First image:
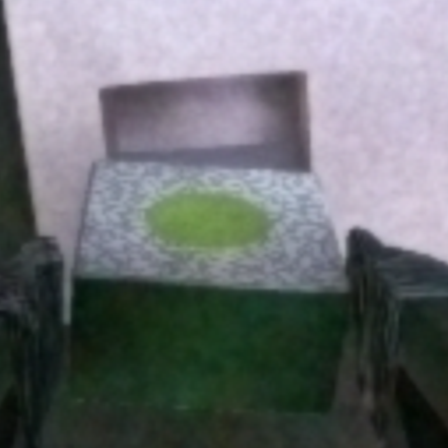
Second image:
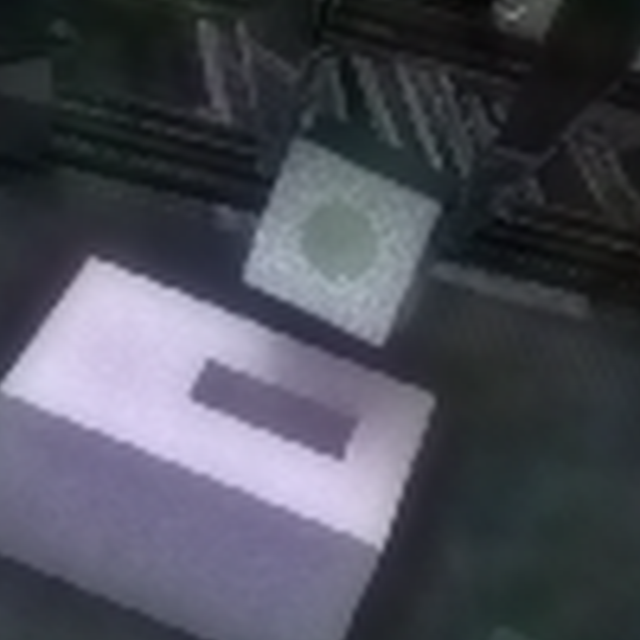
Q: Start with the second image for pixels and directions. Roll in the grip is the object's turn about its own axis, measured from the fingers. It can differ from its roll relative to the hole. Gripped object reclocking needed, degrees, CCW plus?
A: +4°

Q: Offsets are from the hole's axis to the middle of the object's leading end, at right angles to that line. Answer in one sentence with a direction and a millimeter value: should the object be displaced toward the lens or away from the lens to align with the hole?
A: It should be displaced 3 mm toward the lens.

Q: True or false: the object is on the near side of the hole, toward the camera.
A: False

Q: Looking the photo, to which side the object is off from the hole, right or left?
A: Right

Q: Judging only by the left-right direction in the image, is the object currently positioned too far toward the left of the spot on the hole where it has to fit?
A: No

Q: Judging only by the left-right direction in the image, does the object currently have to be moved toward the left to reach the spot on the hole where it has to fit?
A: Yes

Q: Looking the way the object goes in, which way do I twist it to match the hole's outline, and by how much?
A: Counterclockwise, 9°
